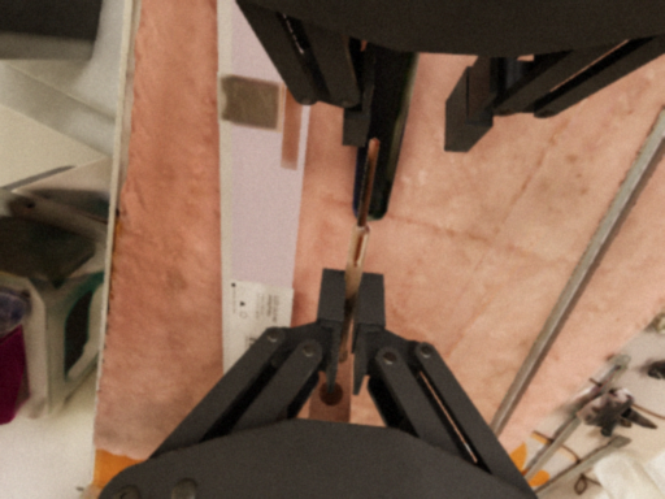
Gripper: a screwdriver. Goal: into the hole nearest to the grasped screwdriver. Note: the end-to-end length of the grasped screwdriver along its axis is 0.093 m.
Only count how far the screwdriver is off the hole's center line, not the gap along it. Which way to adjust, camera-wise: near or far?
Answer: Near.
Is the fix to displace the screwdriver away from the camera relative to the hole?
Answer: No
